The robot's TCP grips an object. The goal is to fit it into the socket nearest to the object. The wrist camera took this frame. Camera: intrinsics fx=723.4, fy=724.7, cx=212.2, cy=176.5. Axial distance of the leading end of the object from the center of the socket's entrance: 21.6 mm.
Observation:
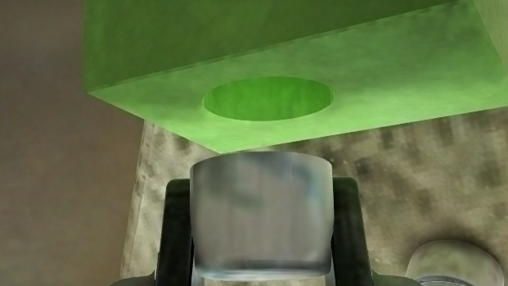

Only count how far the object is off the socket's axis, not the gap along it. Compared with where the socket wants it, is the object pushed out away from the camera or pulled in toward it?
Pulled in

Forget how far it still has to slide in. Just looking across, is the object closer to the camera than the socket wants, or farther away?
closer

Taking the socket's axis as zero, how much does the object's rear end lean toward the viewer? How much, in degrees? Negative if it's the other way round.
0
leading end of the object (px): (260, 170)
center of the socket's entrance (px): (268, 100)
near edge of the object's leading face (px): (259, 151)
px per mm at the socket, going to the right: 4.1
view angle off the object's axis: 76 degrees
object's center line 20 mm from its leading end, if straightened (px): (263, 262)
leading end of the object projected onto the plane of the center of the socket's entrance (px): (257, 76)
